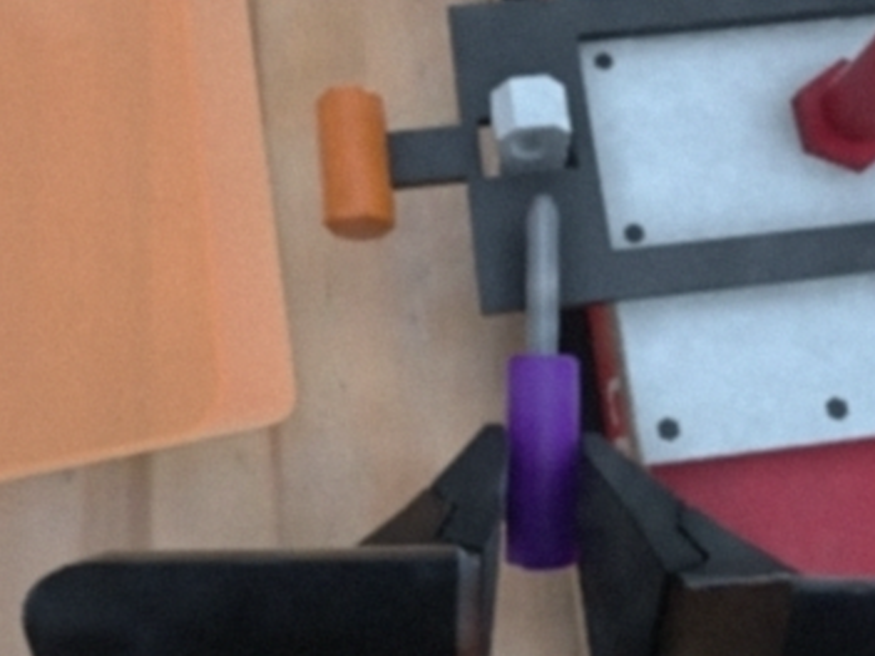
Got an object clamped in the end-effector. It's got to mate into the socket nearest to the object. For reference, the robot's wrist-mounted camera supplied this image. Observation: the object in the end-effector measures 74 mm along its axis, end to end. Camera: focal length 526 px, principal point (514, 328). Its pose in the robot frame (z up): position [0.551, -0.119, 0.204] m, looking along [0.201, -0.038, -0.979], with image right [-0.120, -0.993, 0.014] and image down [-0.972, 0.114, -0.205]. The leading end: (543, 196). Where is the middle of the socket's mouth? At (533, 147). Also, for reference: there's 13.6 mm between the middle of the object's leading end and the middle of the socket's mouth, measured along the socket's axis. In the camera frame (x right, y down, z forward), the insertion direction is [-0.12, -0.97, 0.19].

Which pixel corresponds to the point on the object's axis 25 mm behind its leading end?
(542, 312)

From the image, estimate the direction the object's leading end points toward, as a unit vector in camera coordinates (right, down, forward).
[0.01, -0.99, 0.13]

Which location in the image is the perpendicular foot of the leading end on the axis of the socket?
(541, 203)

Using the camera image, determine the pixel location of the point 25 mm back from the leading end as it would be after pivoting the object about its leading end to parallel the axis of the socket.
(559, 310)

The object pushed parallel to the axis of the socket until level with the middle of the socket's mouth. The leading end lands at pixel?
(534, 138)

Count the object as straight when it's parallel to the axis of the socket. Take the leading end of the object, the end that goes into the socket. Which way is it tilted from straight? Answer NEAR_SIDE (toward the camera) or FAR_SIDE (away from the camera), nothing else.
NEAR_SIDE

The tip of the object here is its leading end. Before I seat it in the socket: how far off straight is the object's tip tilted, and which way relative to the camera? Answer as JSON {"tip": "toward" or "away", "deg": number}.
{"tip": "toward", "deg": 3}

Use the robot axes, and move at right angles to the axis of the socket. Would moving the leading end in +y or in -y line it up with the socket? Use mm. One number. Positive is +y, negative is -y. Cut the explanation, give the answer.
0

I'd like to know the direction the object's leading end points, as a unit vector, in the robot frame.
[0.99, -0.13, 0.08]

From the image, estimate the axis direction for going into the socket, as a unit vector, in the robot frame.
[1.00, 0.00, 0.01]

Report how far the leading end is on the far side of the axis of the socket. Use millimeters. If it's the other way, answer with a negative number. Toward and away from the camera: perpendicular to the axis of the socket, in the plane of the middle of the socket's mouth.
-3

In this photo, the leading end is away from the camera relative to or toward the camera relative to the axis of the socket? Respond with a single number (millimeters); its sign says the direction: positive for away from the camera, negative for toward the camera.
-3

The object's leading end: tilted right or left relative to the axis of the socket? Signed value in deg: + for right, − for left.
8

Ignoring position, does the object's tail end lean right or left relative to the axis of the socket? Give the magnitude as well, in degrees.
left, 8 degrees

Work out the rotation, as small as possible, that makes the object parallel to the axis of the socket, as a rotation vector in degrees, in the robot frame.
[0, 4, 8]
